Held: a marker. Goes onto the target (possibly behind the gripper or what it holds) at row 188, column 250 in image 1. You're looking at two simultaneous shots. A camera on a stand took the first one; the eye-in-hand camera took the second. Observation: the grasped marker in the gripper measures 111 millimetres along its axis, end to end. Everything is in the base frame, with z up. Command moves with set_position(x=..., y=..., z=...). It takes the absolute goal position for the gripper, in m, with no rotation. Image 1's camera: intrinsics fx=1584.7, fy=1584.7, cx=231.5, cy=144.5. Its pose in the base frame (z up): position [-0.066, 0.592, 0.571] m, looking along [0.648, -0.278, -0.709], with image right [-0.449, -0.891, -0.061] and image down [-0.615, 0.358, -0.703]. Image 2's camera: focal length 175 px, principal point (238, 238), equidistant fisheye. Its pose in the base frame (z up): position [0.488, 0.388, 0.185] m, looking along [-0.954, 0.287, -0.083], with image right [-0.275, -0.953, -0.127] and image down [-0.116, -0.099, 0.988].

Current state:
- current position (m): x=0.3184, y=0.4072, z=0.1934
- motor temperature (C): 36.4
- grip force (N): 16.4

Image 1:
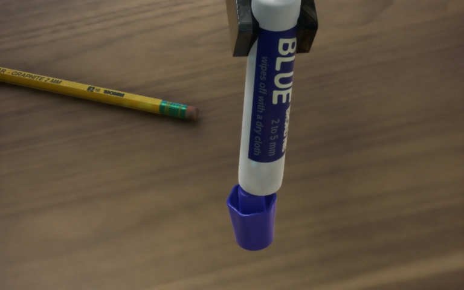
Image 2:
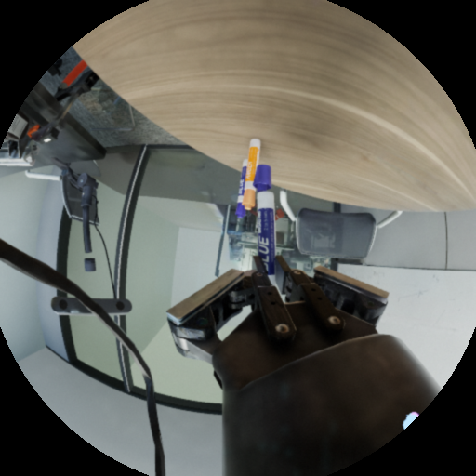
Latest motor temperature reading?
36.4 C
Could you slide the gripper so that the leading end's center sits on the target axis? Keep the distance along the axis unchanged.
set_position(x=0.3188, y=0.4112, z=0.1934)
